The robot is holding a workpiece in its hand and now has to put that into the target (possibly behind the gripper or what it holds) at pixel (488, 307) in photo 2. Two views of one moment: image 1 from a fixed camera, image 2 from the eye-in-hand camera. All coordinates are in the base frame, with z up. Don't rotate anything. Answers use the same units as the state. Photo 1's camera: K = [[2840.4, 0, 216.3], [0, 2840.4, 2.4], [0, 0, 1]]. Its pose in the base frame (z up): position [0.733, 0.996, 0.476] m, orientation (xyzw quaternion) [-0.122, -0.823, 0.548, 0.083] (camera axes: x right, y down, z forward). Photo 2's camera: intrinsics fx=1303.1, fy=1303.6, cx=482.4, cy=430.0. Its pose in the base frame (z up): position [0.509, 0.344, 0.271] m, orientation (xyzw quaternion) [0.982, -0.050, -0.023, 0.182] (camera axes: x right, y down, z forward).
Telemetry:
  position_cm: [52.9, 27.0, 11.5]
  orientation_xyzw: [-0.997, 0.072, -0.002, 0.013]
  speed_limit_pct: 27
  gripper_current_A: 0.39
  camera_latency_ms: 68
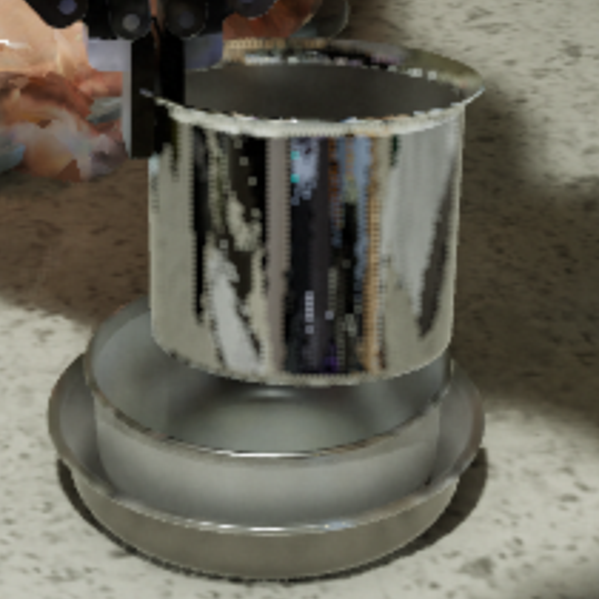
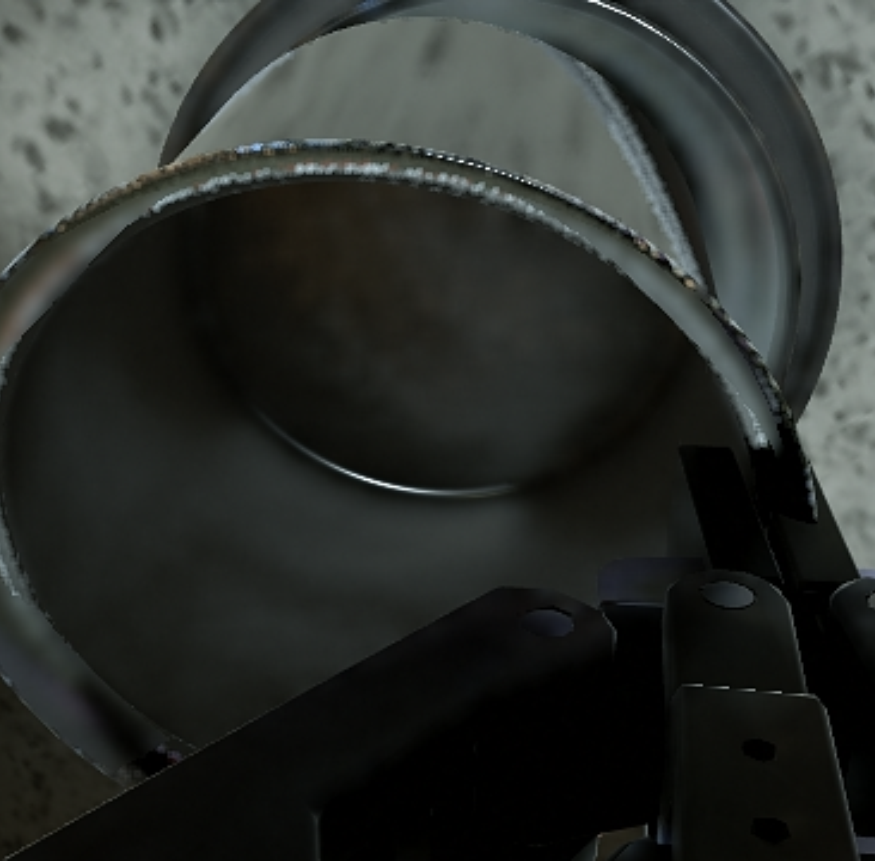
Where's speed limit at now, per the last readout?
27%
